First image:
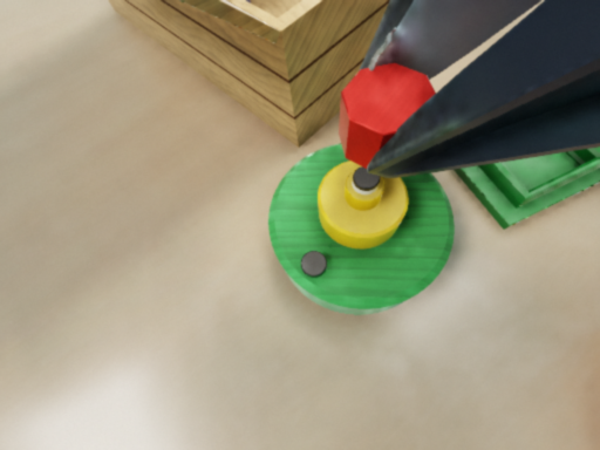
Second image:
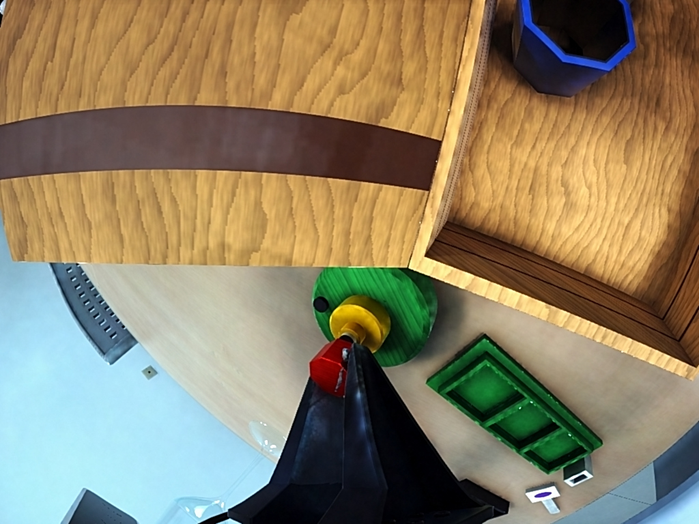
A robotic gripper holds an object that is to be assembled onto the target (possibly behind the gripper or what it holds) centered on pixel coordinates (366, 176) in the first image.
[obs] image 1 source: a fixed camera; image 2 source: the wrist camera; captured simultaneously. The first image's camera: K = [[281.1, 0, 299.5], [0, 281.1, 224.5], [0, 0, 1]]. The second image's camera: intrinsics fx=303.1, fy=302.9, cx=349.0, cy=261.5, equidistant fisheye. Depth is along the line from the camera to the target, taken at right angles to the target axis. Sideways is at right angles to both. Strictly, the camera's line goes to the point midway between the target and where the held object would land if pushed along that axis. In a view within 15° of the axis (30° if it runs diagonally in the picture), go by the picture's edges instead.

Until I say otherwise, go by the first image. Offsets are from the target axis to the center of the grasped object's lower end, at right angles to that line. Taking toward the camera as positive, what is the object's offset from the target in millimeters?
-5 mm
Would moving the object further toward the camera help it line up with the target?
Yes
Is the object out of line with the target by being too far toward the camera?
No
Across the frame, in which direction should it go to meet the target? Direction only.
left
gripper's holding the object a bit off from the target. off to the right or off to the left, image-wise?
to the right
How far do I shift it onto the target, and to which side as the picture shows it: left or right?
1 mm to the left
